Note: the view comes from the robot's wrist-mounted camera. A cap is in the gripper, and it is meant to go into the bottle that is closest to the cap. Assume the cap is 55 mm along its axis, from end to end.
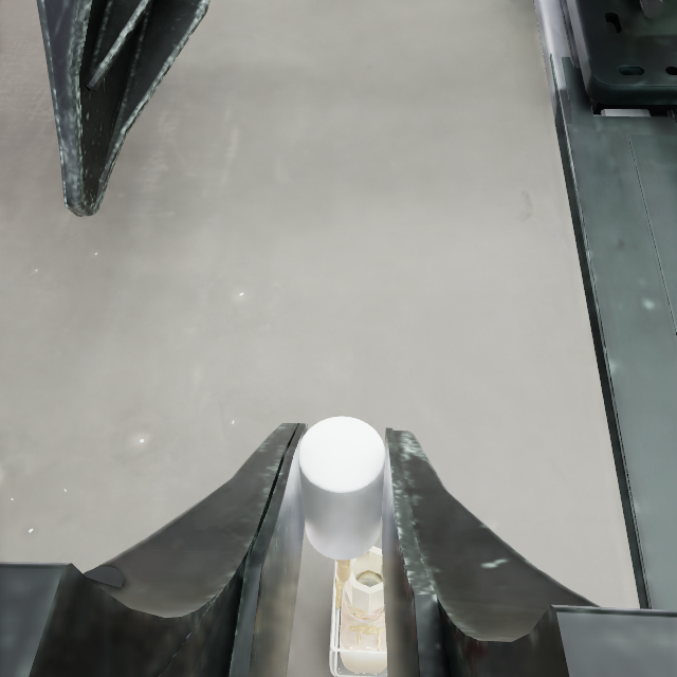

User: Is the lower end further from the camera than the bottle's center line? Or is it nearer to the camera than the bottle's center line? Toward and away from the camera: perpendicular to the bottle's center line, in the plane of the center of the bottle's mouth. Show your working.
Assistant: Lower end at [344, 576], bottle at [369, 568]
Gap along the axis ≈ 1.3 mm
Pushed straight in, it lands at [344, 578]
Its miss has a component of 10.4 px nearer to the camera
Scale that way ≈ 4.4 px/mm
Offset = 10.4 / 4.4 = 2.4 mm
Final answer: Nearer

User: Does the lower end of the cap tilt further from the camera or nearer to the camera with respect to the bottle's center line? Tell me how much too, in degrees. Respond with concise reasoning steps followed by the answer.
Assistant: Lower end at [344, 576]
50 mm back along its center line: [341, 466]
If it were straight, that would be at [341, 492]
The difference has a component of 26.8 px further from the camera
At about 5.4 px/mm, that's 26.8 / 5.4 = 5.0 mm
Its rear end leans asin(5.0 / 50) = 6° that way, so its lower end points nearer to the camera
Final answer: Nearer, 6 deg
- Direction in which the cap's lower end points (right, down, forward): [0.01, 0.63, 0.78]
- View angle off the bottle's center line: 17 deg
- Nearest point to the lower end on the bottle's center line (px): [369, 567]
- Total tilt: 6 deg
